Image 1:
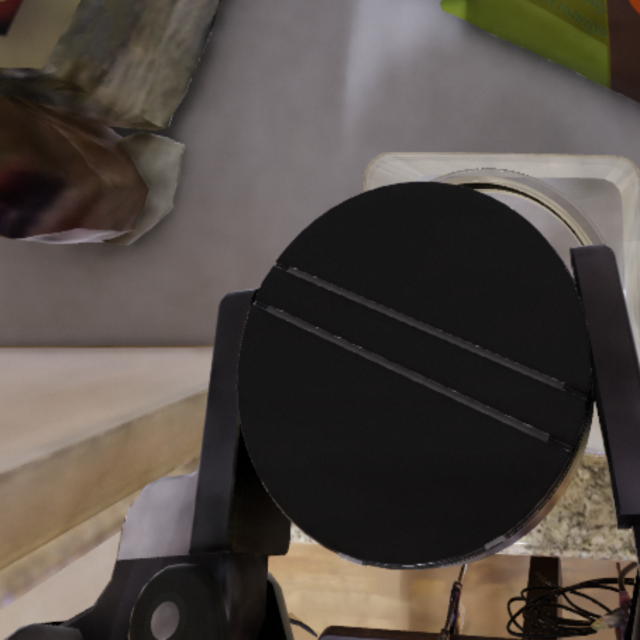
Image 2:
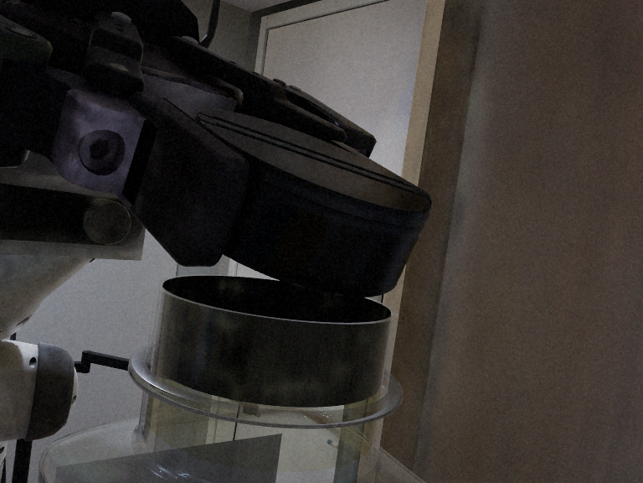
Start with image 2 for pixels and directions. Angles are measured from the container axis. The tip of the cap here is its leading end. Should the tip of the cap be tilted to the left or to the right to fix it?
The tip should be tilted to the right.

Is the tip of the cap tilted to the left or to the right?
The tip is tilted to the left.

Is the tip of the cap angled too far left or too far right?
Too far left

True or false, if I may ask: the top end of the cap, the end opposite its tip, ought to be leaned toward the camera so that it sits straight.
False

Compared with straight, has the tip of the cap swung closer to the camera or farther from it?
farther

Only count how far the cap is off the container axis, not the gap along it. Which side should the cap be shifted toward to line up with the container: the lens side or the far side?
the lens side

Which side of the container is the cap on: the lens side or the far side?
the far side
